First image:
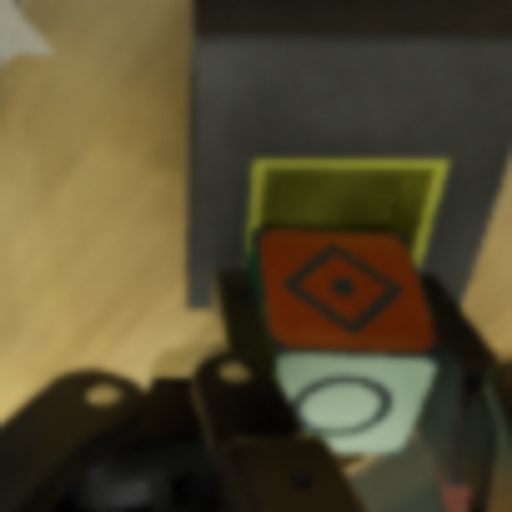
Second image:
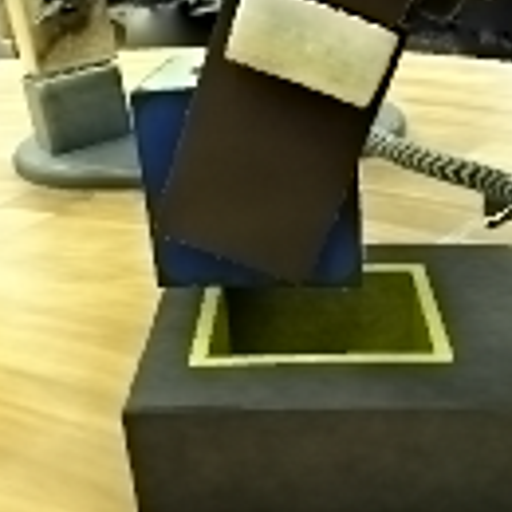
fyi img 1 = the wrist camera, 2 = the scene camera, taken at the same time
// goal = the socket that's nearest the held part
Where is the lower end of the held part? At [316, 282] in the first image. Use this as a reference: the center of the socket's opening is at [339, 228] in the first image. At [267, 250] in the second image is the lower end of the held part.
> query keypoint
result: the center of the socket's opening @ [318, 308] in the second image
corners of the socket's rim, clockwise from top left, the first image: [265, 167], [435, 169], [404, 282], [253, 281]
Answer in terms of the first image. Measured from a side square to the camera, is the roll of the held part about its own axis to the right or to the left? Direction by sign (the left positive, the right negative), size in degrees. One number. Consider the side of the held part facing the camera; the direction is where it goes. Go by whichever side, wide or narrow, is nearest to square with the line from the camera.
-18
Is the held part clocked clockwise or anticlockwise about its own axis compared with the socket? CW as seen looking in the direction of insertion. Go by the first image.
clockwise
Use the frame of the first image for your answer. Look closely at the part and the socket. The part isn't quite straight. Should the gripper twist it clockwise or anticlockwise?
anticlockwise
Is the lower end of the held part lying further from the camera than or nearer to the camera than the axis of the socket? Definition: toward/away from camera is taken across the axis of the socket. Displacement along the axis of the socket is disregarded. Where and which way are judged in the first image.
further
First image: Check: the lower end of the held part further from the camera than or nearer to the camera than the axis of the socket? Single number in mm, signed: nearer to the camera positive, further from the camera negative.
-5.9
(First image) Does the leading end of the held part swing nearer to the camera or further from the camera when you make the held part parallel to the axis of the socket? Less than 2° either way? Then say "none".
none
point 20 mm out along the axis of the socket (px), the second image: [309, 183]
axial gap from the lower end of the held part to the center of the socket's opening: 8.0 mm
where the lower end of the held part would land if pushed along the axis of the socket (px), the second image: [272, 297]
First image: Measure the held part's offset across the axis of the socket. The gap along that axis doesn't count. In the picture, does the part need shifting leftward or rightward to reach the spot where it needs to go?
It needs shifting rightward.
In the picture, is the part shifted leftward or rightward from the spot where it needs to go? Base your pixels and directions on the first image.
It's shifted leftward.
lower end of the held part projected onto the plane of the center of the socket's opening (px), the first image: [311, 253]
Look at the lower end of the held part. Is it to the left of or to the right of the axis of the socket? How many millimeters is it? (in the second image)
left, 7.1 mm
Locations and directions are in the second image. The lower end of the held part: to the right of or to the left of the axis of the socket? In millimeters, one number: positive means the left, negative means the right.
+7.1
